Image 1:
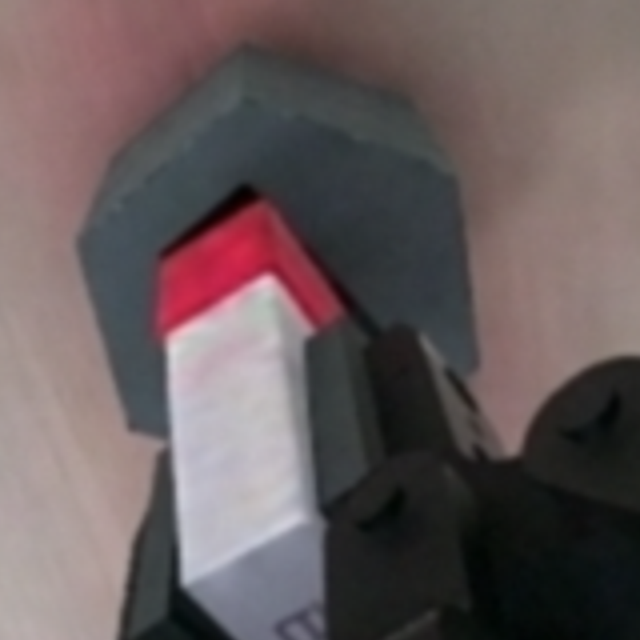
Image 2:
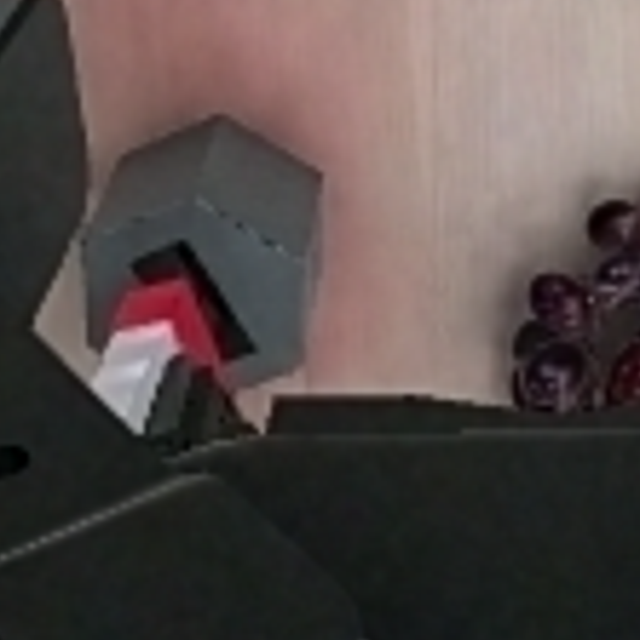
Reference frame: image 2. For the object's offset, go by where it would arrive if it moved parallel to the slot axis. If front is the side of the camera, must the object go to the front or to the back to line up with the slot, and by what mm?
To the front, 2.9 mm.

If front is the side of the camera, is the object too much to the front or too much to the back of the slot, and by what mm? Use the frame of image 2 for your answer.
Too much to the back, 2.9 mm.

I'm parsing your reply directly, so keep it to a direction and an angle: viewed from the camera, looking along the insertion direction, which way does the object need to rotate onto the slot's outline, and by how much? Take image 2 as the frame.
counterclockwise 8°
